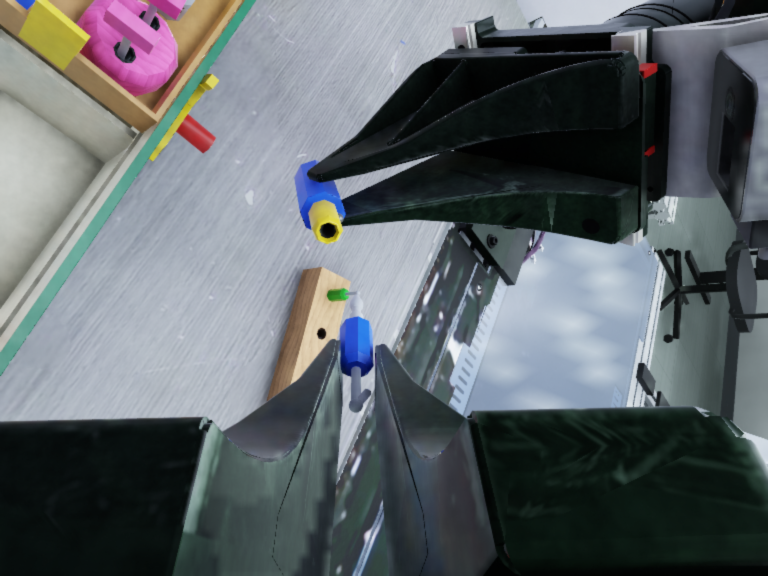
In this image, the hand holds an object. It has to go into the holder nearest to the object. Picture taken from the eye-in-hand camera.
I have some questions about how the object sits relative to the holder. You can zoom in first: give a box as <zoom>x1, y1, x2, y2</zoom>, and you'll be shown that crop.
<zoom>260, 190, 440, 370</zoom>
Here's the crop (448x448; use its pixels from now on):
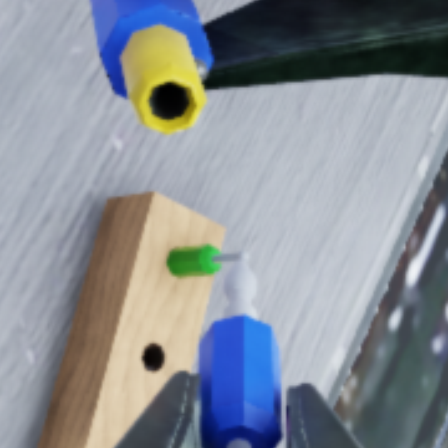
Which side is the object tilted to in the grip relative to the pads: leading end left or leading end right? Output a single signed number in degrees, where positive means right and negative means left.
0
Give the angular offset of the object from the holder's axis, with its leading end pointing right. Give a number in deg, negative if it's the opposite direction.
+8
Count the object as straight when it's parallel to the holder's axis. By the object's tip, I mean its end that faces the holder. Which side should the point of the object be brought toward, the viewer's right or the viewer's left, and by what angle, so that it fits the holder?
The viewer's left, 8°
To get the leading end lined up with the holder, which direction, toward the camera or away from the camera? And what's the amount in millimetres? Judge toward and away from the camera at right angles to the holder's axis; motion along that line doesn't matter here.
Toward, 8.3 mm
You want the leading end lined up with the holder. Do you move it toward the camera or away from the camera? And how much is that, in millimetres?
Toward, 8.3 mm
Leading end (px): (239, 264)
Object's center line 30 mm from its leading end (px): (239, 416)
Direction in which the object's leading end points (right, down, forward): [-0.04, -0.56, 0.83]
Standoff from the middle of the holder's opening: 33.2 mm
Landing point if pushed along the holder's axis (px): (209, 146)
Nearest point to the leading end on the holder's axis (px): (193, 219)
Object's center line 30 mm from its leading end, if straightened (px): (276, 409)
